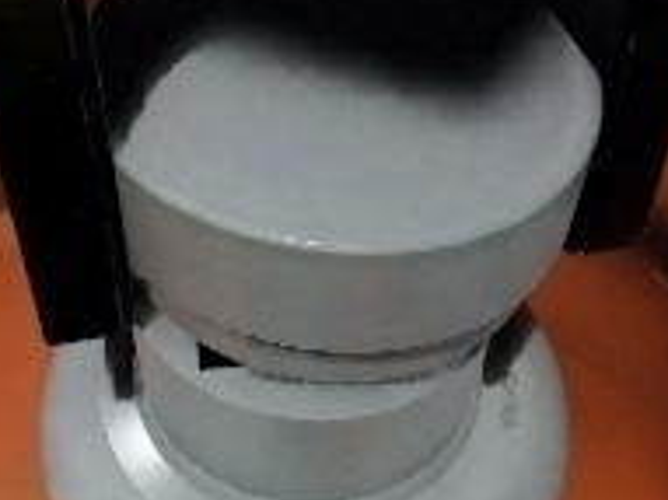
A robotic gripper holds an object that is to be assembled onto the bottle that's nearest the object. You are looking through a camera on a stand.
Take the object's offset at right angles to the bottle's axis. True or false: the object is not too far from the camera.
False

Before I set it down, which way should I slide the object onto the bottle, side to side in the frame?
Left

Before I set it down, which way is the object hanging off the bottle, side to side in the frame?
Right
